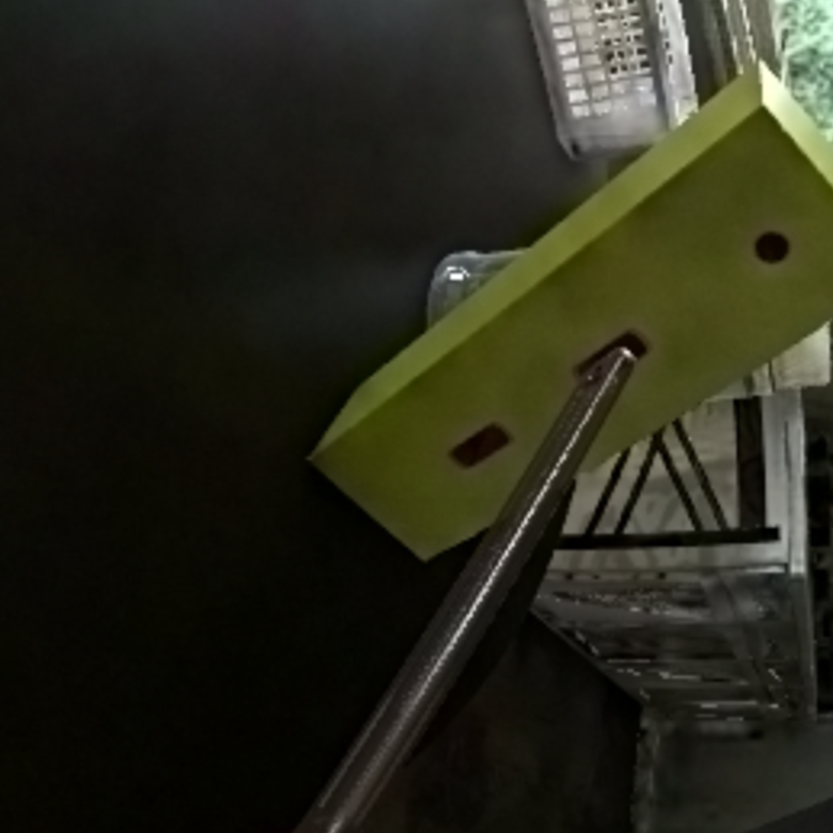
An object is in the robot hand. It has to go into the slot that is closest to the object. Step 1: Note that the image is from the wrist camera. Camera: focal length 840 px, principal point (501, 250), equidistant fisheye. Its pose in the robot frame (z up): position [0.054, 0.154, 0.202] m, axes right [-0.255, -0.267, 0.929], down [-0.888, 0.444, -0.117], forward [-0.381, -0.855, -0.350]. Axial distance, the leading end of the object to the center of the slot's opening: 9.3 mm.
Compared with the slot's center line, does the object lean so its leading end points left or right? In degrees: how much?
9° right
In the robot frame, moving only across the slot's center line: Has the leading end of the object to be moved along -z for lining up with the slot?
yes
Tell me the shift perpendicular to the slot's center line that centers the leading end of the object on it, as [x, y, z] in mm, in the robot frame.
[-6.0, 0.0, -3.9]
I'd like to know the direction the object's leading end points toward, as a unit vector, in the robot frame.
[0.03, -0.98, 0.19]
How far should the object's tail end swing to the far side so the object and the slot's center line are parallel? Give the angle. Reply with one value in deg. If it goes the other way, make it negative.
-6
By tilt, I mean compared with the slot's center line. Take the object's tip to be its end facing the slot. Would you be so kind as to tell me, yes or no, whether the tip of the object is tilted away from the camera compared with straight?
No
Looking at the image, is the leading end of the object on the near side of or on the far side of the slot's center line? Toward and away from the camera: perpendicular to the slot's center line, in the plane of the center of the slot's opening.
near side
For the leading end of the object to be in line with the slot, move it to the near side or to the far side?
far side
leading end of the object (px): (614, 359)
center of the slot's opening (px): (611, 359)
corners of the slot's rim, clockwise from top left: (573, 369), (630, 329), (650, 350), (592, 388)
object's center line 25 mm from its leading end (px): (586, 409)
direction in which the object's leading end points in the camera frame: [0.43, -0.48, 0.76]
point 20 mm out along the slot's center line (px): (600, 395)
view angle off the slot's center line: 35°
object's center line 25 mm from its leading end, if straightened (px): (601, 407)
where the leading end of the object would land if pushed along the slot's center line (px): (619, 343)
